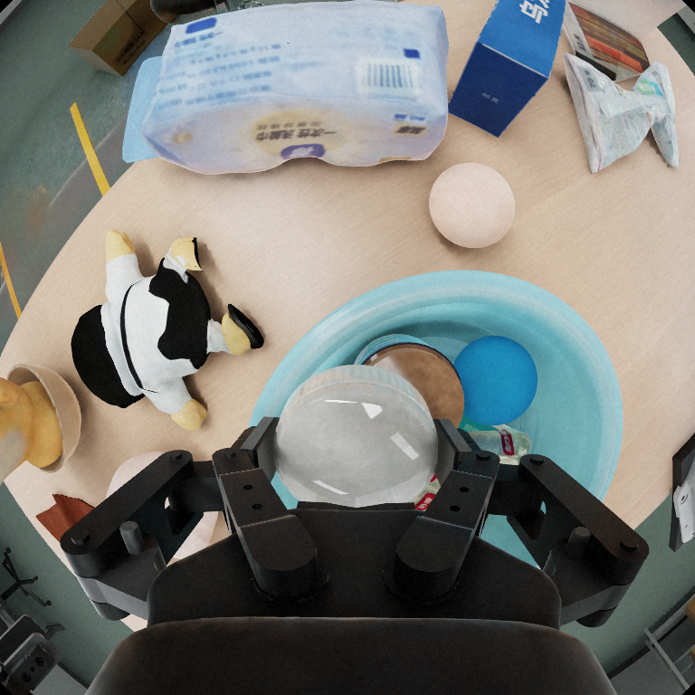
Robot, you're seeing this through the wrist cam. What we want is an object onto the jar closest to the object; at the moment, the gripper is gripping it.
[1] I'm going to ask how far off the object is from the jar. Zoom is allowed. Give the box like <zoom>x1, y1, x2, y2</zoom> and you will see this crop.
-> <zoom>100, 270, 470, 640</zoom>
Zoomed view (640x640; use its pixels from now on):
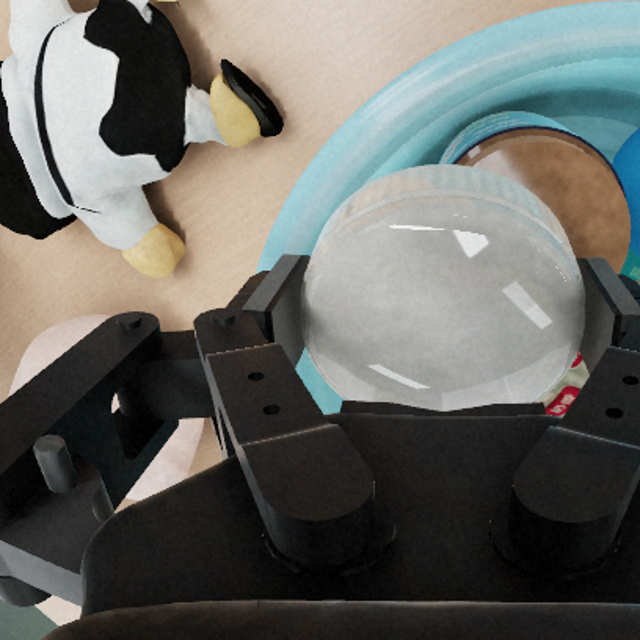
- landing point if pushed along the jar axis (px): (444, 249)
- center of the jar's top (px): (536, 239)
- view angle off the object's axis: 34 degrees
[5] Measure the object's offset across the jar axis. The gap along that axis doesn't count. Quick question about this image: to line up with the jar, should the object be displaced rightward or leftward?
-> It should be displaced rightward.
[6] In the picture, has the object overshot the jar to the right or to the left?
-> It has overshot to the left.
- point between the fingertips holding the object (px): (443, 291)
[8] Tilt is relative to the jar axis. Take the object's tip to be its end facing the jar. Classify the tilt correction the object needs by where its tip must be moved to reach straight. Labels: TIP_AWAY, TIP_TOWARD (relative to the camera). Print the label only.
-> TIP_AWAY
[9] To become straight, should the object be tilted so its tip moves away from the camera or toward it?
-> It should be tilted so its tip moves away from the camera.
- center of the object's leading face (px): (442, 285)
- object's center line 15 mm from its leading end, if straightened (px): (442, 308)
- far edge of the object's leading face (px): (468, 377)
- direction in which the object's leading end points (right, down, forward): [0.02, -0.33, 0.94]
